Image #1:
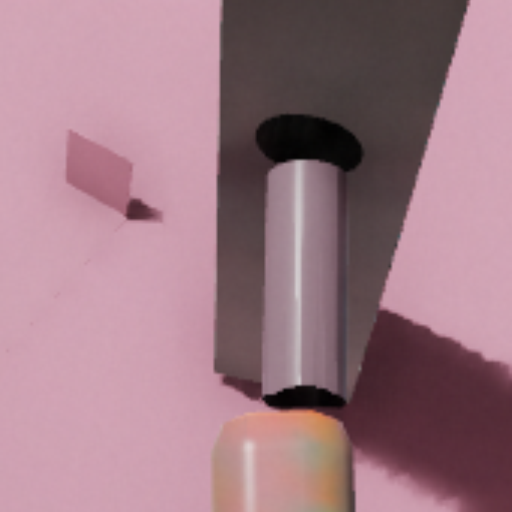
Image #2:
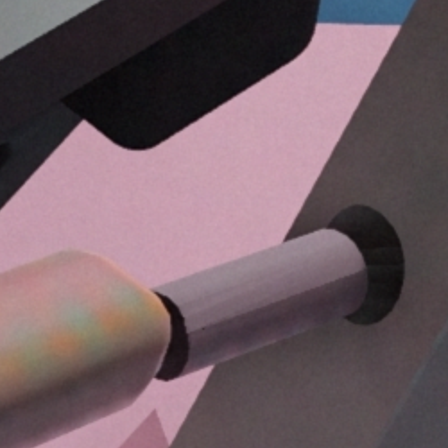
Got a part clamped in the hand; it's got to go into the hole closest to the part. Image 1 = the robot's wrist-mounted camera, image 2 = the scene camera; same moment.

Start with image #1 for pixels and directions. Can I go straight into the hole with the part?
No. Tilt the part's rear end 13° left and 5° closer to the camera, pivoting on its leading end. Then guide it straight in.
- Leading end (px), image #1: (306, 176)
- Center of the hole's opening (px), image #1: (308, 145)
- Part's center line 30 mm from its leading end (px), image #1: (314, 437)
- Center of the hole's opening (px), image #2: (361, 265)
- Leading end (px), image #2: (334, 272)
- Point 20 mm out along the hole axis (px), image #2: (210, 271)
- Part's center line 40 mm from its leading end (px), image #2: (60, 383)
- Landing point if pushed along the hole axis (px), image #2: (363, 270)
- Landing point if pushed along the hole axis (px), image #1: (313, 148)
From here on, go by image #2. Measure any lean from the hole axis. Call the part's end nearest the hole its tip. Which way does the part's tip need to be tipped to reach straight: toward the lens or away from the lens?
Toward the lens, by 6°.
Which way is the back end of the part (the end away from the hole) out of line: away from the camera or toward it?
Toward it
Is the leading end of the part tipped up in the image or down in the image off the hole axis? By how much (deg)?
Up, 13°
